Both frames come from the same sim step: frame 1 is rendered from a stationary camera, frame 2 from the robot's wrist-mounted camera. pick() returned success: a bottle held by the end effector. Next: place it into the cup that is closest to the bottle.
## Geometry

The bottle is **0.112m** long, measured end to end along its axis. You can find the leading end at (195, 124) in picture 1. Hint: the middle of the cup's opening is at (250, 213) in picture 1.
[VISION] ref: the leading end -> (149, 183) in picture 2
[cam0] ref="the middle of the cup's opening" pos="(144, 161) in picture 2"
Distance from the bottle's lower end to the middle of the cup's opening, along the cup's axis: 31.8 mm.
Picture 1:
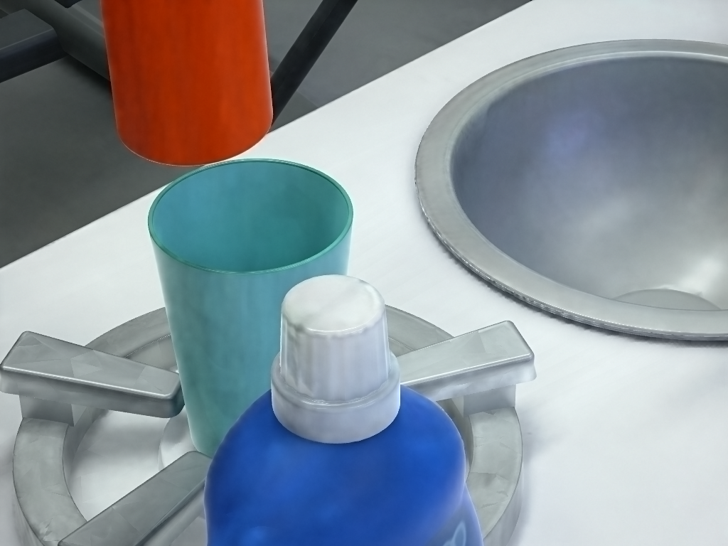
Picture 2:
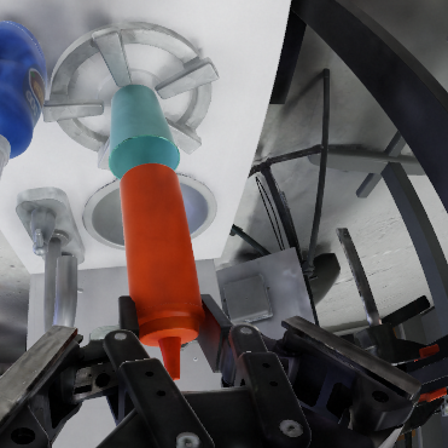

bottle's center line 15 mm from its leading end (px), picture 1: (189, 67)
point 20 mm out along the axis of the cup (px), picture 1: (246, 142)
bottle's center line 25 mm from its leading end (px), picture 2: (154, 217)
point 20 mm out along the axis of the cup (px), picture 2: (147, 184)
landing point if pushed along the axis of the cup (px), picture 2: (143, 145)
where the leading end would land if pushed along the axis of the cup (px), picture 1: (203, 240)
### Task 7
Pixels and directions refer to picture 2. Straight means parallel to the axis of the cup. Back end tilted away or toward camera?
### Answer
toward
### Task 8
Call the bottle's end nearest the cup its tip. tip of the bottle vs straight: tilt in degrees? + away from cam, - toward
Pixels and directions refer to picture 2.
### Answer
+2°
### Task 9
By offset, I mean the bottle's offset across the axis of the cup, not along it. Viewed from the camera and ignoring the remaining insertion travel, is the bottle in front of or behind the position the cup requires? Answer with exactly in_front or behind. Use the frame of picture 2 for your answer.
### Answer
in_front
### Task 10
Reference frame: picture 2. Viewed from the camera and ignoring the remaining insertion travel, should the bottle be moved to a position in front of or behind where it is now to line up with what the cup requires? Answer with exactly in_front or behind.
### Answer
behind
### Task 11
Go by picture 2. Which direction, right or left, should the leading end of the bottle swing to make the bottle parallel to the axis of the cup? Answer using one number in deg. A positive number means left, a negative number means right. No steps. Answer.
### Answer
0
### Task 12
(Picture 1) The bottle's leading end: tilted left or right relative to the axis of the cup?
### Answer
right
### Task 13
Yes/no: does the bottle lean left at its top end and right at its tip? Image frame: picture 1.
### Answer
yes
